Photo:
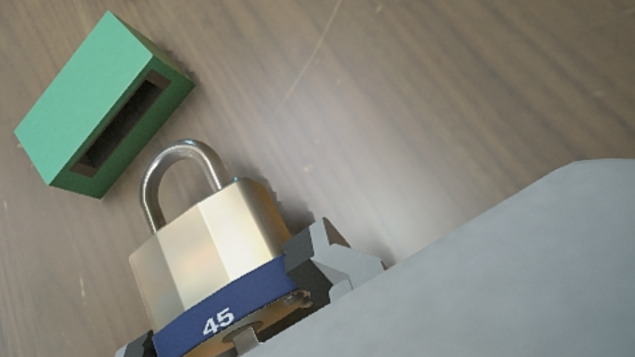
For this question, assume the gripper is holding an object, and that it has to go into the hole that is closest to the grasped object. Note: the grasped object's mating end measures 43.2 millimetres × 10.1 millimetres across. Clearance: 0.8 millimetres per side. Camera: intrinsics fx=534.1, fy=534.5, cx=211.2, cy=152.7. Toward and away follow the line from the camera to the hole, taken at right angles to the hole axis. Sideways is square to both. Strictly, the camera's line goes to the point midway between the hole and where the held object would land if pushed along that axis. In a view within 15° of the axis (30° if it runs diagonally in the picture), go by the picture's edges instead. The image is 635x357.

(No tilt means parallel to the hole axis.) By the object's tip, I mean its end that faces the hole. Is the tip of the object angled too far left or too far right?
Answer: Too far right
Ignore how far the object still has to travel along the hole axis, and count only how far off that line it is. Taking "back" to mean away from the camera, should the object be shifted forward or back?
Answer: back
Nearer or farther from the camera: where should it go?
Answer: farther
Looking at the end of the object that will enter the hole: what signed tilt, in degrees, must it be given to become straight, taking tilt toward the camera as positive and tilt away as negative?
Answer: -3°
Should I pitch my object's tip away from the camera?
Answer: Yes.
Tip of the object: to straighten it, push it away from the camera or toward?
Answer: Away
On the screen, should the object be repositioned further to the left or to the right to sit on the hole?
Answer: It should be repositioned further to the left.
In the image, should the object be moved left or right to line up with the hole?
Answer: Left
